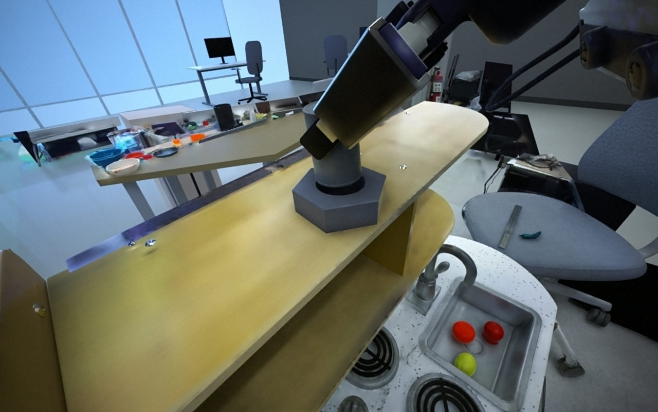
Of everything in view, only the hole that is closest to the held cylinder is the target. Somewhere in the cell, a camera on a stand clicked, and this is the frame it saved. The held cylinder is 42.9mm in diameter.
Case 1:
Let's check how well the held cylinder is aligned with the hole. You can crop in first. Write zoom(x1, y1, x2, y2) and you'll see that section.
zoom(290, 120, 390, 220)
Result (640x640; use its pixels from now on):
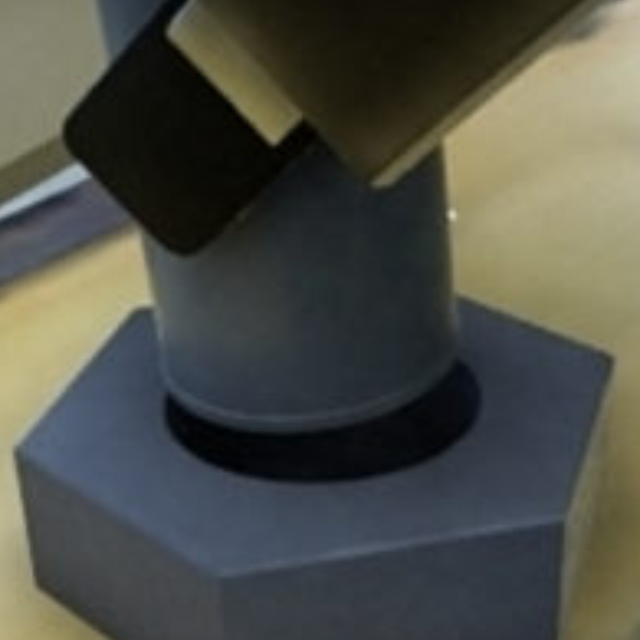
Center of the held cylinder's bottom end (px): [310, 350]
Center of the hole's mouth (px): [321, 398]
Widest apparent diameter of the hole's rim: 318 px
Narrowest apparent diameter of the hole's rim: 157 px
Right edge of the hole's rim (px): [481, 390]
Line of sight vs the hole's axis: 61°
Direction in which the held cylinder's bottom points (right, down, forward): [0.14, 0.79, 0.59]
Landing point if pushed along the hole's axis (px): [311, 373]
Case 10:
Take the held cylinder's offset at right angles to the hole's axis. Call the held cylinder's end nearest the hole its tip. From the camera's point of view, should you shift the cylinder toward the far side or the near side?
The near side
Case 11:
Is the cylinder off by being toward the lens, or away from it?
Away from the lens, 7.5 mm.
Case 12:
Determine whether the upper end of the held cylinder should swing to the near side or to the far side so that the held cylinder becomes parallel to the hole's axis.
Far side
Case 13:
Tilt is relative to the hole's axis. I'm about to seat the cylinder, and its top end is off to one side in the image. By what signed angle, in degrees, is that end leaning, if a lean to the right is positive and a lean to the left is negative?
-4°
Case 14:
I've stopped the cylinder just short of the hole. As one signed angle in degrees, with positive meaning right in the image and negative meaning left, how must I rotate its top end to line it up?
4°
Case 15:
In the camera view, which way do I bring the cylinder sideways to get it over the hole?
To the right
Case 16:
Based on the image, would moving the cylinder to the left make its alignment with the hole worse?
Yes
